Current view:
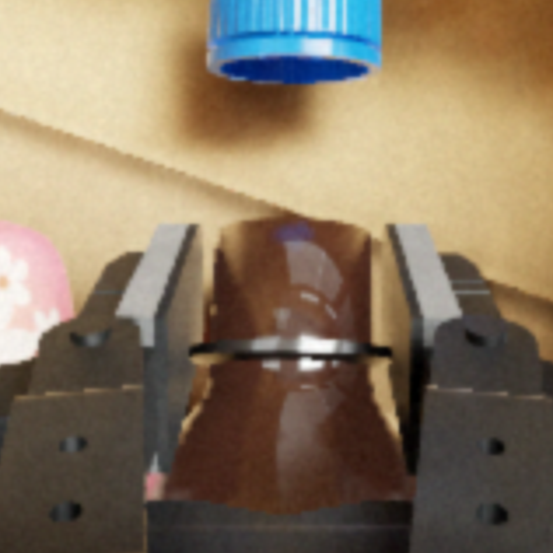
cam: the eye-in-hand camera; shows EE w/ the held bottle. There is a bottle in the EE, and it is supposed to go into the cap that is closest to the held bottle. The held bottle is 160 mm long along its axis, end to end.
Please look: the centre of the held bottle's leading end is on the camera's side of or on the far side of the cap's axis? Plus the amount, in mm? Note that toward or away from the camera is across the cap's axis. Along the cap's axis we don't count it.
Hard to tell from this view: probably between 9.0 mm to the camera's side and 6.0 mm to the far side. A closer look or another angle would help.
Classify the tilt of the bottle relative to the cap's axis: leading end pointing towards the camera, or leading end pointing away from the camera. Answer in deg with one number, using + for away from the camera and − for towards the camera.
12
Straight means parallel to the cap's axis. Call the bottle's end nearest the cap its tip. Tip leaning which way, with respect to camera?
Away from the camera.
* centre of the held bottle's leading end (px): (292, 235)
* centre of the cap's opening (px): (294, 70)
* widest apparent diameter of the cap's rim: 151 px
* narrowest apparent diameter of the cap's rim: 26 px
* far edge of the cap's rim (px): (294, 82)
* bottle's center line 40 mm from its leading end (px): (288, 508)
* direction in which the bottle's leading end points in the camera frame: [0.01, -0.92, 0.40]
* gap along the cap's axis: 27.8 mm
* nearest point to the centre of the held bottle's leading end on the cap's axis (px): (292, 235)
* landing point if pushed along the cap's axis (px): (295, 67)
